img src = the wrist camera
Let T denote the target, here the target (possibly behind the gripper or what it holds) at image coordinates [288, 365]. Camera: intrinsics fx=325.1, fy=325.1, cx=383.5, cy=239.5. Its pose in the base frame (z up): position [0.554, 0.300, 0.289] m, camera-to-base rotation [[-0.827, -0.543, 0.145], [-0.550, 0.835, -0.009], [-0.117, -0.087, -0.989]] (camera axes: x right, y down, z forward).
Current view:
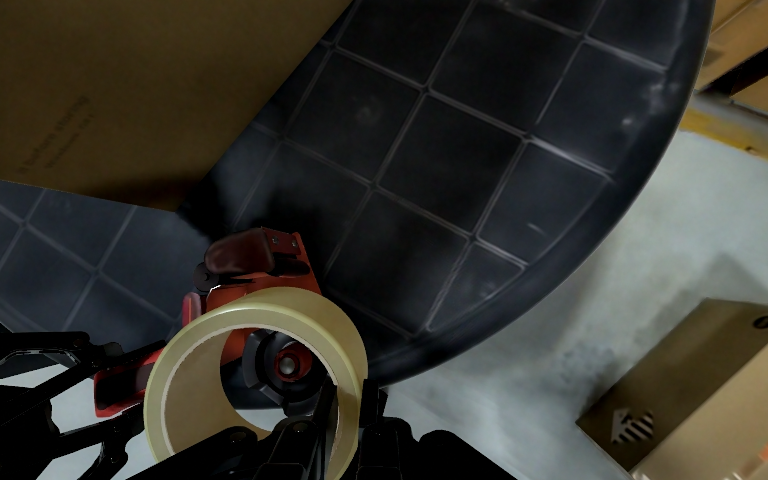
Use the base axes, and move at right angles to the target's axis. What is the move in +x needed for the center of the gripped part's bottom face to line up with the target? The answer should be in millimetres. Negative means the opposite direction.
4.8
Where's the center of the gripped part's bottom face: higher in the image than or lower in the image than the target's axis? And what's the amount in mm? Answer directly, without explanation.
7.6 mm higher
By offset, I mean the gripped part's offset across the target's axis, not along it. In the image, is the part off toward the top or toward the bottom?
Top
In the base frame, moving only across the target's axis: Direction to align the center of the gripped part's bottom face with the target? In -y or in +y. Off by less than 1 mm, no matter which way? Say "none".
+y
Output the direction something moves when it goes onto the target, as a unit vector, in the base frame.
[0.00, 0.00, -1.00]
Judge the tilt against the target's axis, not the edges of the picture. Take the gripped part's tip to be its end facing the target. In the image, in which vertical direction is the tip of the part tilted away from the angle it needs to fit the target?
Up
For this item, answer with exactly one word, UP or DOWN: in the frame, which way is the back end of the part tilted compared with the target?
DOWN
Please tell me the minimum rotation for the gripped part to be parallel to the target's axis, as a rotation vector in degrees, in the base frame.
[1, 9, 0]
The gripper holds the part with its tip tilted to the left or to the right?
The tip is tilted to the left.
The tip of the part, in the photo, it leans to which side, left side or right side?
left
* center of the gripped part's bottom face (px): (284, 368)
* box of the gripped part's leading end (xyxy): [201, 286, 367, 450]
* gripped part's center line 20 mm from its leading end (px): (273, 384)
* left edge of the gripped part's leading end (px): (201, 370)
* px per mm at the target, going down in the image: 1.5
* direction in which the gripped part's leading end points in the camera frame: [-0.01, -0.01, 1.00]
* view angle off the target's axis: 27 degrees
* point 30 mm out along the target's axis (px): (268, 380)
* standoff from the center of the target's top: 31.7 mm
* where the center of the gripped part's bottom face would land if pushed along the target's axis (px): (304, 354)
